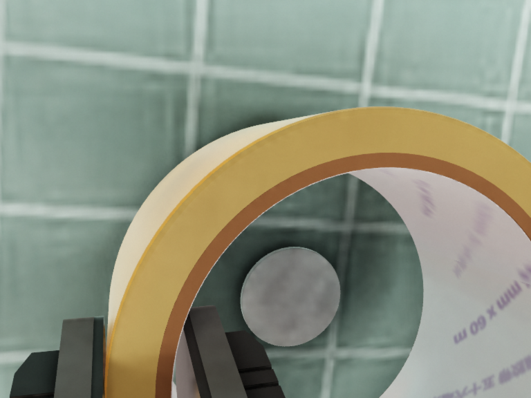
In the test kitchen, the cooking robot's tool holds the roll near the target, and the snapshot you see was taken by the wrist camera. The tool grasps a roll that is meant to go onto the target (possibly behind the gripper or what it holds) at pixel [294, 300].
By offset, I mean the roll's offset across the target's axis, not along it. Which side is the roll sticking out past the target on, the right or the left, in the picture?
left
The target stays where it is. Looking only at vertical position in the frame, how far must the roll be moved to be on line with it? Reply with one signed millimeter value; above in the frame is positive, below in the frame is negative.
-2 mm
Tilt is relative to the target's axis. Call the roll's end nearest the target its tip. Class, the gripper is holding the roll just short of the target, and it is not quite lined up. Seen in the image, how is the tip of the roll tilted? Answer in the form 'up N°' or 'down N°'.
down 7°
